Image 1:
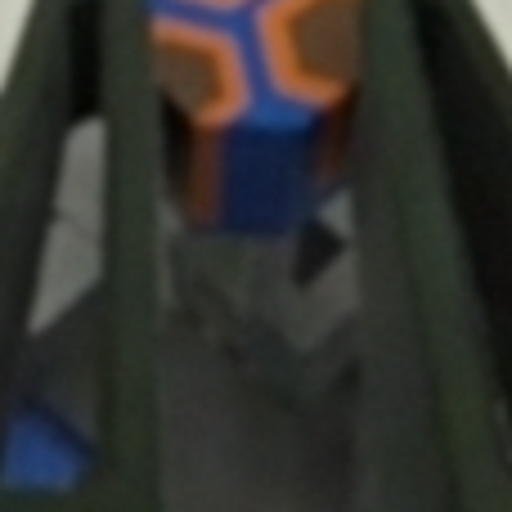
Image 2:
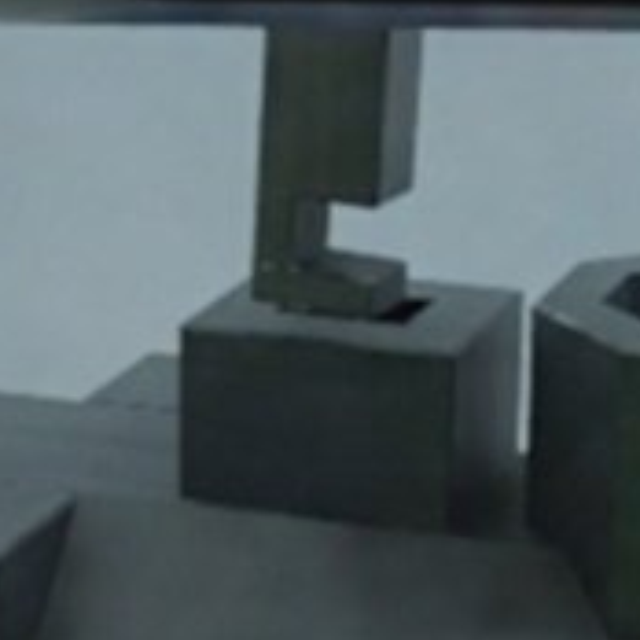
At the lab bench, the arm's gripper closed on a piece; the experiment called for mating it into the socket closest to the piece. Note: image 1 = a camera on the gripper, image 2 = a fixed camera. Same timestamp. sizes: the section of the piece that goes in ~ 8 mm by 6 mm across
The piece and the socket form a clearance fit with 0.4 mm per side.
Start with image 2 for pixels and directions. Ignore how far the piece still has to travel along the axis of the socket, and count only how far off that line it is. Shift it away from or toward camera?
Away
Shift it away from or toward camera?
Away
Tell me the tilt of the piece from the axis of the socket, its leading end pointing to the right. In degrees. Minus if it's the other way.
-3
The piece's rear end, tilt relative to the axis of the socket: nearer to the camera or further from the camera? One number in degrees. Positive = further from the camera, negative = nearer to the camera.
0
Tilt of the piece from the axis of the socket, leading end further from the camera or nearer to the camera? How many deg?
0°
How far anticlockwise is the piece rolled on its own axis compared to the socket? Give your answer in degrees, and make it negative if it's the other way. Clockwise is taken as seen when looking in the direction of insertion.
-5
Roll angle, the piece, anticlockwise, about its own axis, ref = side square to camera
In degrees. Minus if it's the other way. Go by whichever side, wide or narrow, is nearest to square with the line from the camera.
-23
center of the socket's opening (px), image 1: [293, 239]
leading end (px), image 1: [235, 296]
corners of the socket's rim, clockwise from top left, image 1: [233, 234], [283, 187], [353, 244], [303, 292]
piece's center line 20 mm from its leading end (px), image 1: [242, 185]
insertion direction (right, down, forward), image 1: [0.13, 0.58, 0.81]
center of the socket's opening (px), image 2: [355, 305]
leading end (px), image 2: [327, 300]
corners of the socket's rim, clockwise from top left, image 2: [272, 312], [307, 286], [437, 299], [405, 326]
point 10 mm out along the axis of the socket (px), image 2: [358, 152]
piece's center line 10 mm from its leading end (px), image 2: [337, 140]
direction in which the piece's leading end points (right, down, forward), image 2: [-0.09, 0.95, 0.29]
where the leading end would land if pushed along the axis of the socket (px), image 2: [327, 343]
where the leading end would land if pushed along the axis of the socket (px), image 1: [235, 309]
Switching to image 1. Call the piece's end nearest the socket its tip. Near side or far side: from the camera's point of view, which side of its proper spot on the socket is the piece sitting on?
Near side
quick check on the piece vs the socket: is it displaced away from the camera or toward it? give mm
toward the camera, 7 mm
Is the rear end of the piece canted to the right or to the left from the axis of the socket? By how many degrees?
3° right
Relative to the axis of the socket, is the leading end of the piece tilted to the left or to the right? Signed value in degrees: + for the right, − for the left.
-3
